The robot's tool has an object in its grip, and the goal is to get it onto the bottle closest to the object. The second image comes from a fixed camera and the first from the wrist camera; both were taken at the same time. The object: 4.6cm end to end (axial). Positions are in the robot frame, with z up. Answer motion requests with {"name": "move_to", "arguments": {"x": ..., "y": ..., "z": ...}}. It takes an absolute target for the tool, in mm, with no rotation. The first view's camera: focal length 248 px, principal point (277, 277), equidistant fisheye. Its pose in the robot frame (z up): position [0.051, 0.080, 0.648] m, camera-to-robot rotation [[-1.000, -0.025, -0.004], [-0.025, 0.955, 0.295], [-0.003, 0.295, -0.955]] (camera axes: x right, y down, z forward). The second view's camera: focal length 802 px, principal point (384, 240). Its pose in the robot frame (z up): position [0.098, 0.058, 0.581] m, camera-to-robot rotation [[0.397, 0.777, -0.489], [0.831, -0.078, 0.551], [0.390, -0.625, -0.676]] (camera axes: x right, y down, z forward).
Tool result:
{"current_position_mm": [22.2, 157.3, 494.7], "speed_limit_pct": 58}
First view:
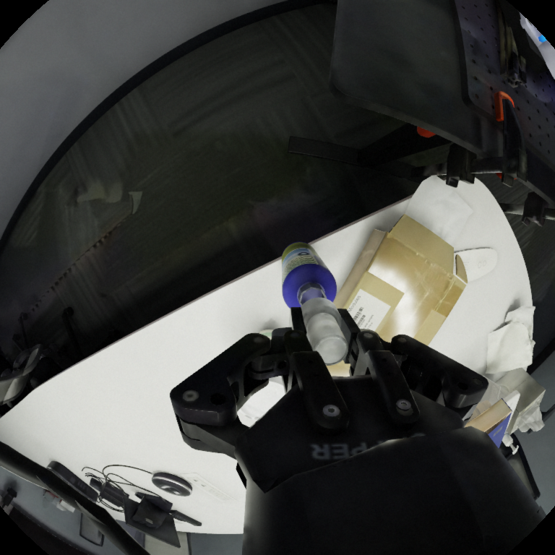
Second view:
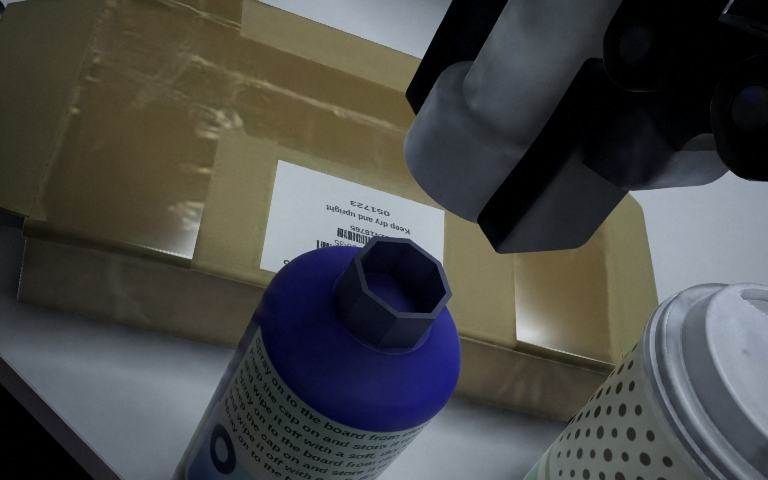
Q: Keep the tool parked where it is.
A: {"name": "move_to", "arguments": {"x": 22.2, "y": 157.3, "z": 494.7}}

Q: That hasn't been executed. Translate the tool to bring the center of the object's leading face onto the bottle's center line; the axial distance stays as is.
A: {"name": "move_to", "arguments": {"x": 20.7, "y": 159.3, "z": 494.7}}
